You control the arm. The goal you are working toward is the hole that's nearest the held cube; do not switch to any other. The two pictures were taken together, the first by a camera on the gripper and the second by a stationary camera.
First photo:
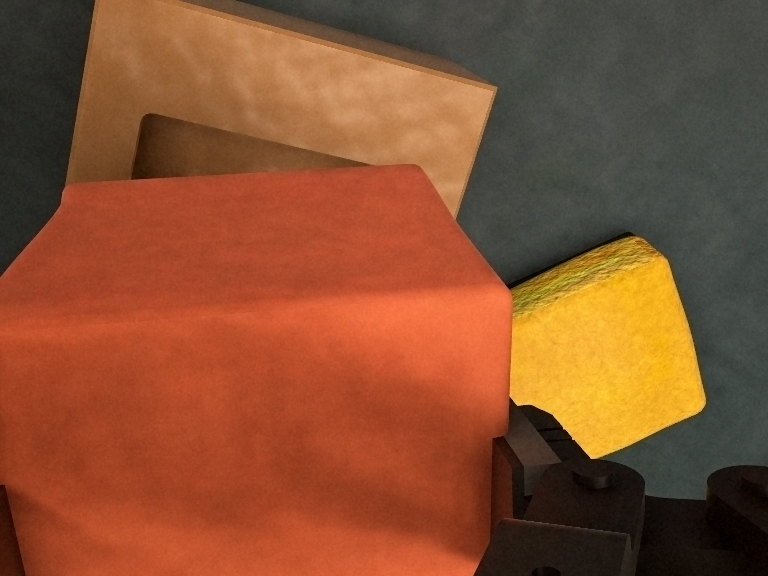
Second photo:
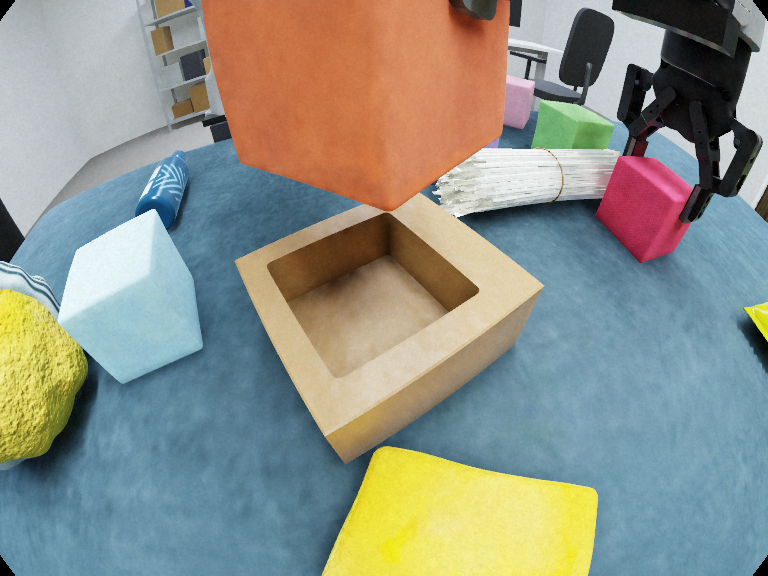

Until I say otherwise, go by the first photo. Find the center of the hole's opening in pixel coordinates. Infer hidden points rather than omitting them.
[252, 271]
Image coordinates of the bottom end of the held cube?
[260, 331]
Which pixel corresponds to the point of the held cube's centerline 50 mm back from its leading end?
[262, 461]
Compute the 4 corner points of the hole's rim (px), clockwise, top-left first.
[140, 110], [414, 174], [345, 405], [92, 366]
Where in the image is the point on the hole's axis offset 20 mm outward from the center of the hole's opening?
[256, 299]
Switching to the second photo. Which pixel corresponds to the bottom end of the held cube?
[372, 144]
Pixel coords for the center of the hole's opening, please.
[366, 276]
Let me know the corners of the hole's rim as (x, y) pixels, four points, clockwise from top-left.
[265, 264], [387, 210], [482, 291], [335, 381]
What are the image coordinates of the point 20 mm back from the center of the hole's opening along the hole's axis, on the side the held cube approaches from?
[363, 242]
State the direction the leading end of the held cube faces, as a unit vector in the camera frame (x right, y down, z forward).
[0.06, 0.70, 0.72]
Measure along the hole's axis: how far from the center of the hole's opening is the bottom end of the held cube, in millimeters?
59.5 mm
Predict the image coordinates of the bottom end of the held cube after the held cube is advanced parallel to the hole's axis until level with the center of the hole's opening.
[378, 264]
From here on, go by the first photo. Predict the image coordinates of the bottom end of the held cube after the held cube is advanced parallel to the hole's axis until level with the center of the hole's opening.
[246, 239]
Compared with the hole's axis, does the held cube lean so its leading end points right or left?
right
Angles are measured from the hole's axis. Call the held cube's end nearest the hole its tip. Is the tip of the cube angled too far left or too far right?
Too far right
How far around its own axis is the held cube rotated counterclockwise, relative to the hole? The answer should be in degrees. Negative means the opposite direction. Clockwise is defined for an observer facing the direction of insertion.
17
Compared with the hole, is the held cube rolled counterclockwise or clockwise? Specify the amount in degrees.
counterclockwise, 17°
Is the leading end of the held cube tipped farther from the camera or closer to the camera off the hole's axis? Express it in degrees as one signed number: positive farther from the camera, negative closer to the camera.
1
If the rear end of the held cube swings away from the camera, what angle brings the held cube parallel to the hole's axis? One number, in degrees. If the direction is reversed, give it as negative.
1
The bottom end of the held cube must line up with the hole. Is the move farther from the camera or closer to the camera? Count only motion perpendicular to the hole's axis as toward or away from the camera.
farther
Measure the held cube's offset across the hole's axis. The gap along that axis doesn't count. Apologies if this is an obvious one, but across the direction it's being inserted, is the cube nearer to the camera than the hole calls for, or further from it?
nearer
